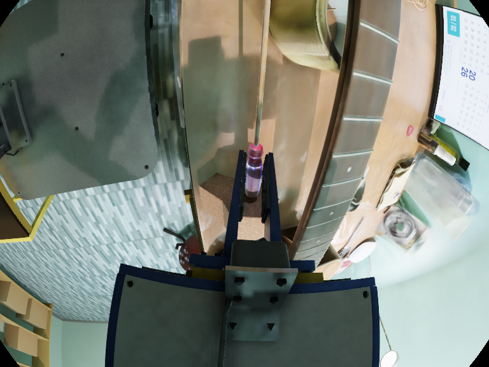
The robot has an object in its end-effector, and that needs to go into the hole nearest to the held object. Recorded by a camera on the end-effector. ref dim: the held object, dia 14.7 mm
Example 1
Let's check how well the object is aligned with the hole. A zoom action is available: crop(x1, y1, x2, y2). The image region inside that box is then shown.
crop(190, 140, 290, 240)
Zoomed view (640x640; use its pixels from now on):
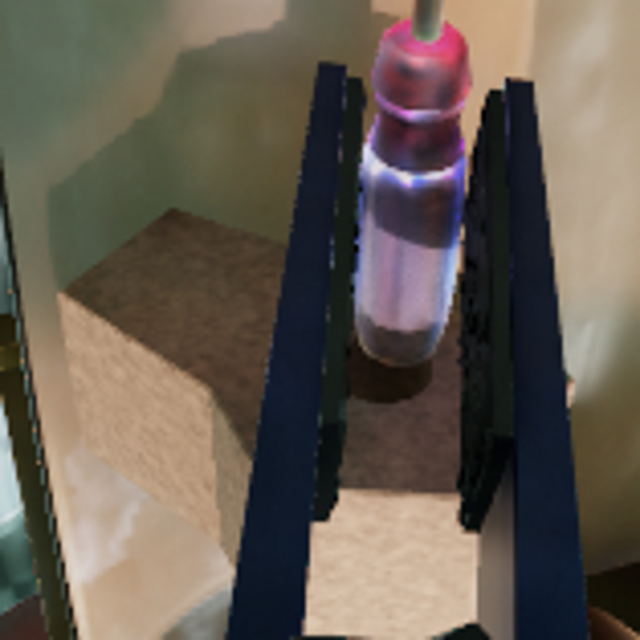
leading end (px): (398, 341)
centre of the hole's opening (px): (382, 368)
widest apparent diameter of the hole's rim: 102 px
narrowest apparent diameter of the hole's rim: 68 px
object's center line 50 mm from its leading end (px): (422, 80)
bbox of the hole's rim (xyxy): [331, 335, 433, 403]
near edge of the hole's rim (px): (380, 403)
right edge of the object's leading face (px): (438, 343)
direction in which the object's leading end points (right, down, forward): [-0.03, 0.70, 0.71]

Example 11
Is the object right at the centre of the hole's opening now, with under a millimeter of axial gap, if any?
yes
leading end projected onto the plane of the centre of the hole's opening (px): (398, 344)

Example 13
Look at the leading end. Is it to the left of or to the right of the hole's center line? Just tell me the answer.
right

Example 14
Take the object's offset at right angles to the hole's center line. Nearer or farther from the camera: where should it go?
nearer

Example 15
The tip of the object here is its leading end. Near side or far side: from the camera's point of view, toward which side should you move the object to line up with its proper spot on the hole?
Near side

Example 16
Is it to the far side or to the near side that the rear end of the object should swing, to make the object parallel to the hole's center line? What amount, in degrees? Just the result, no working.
far side, 7.2°

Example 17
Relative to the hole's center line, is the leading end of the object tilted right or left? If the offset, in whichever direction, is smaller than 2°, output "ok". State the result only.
ok
